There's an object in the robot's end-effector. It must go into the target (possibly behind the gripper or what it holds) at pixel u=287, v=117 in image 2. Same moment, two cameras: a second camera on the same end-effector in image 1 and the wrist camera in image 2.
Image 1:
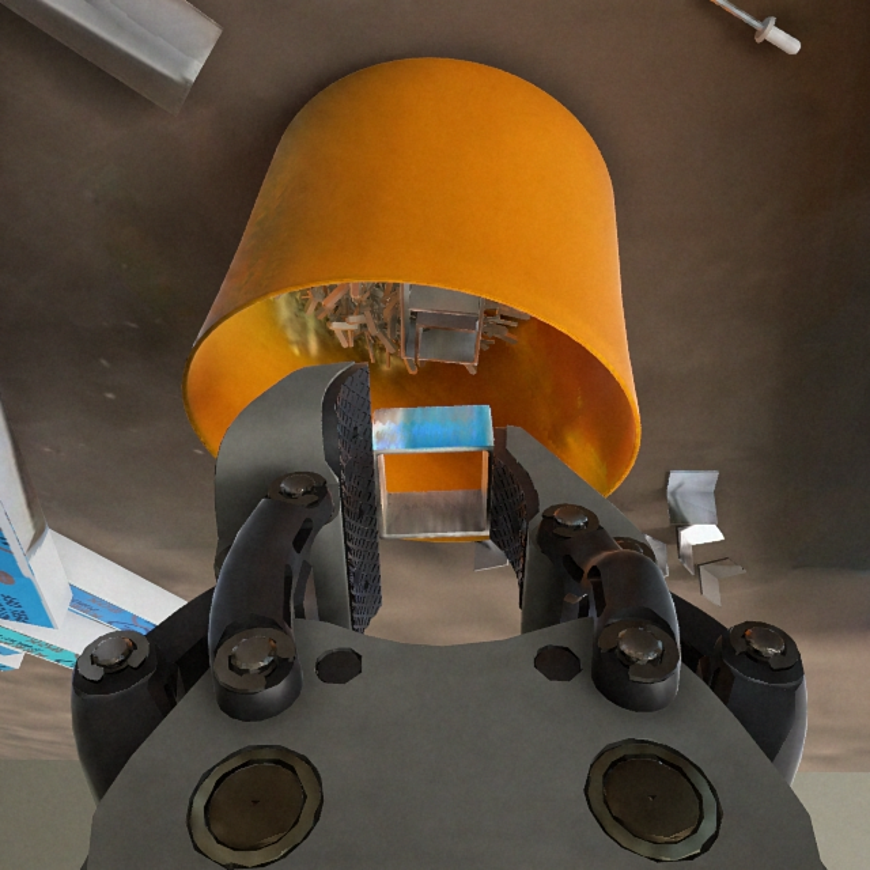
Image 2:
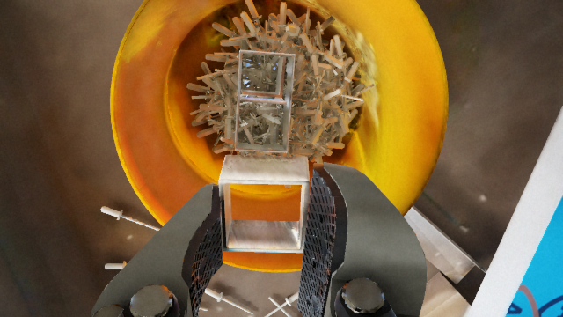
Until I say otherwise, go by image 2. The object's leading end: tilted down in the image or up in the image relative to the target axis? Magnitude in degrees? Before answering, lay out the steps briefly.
Leading end at (265, 191)
10 mm back along its center line: (264, 210)
If it were straight, that would be at (268, 201)
The difference has a component of 9.4 px down in the image
At about 3.21 px/mm, that's 9.4 / 3.21 = 2.9 mm
Its rear end leans asin(2.9 / 10) = 17° that way, so its leading end points up in the image
Answer: up, 17 degrees

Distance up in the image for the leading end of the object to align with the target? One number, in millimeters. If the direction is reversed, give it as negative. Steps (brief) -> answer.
Leading end at (265, 191), target at (287, 117)
Gap along the axis ≈ 16.6 mm
Pushed straight in, it lands at (262, 177)
Its miss has a component of 59.5 px down in the image
Scale that way ≈ 2.78 px/mm
Offset = 59.5 / 2.78 = 21.4 mm
Answer: 21.4

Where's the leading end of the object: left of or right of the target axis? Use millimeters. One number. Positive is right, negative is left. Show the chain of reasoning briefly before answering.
Leading end at (265, 191), target at (287, 117)
Gap along the axis ≈ 16.6 mm
Pushed straight in, it lands at (262, 177)
Its miss has a component of 24.9 px left
Scale that way ≈ 2.82 px/mm
Offset = 24.9 / 2.82 = 8.8 mm
Answer: -8.8

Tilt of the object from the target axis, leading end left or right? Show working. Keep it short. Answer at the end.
Leading end at (265, 191)
10 mm back along its center line: (264, 210)
If it were straight, that would be at (268, 201)
The difference has a component of 4.1 px left
At about 3.36 px/mm, that's 4.1 / 3.36 = 1.2 mm
Its rear end leans asin(1.2 / 10) = 7° that way, so its leading end points right
Answer: right

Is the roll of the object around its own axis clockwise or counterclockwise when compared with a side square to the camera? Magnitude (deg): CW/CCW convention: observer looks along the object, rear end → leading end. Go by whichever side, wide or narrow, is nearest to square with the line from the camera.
counterclockwise, 3 degrees
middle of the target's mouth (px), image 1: (409, 442)
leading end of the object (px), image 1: (433, 453)
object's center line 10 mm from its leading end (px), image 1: (433, 483)
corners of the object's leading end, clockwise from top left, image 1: (373, 408), (489, 405), (487, 494), (381, 497)
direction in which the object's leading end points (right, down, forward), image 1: [-0.02, -0.63, 0.78]
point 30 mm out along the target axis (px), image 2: (300, 130)
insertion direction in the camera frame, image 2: [-0.11, -0.22, 0.97]
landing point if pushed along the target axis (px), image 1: (439, 395)

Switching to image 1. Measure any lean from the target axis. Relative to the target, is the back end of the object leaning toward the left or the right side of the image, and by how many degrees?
Toward the right side, 5 degrees

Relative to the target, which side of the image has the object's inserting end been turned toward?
Left
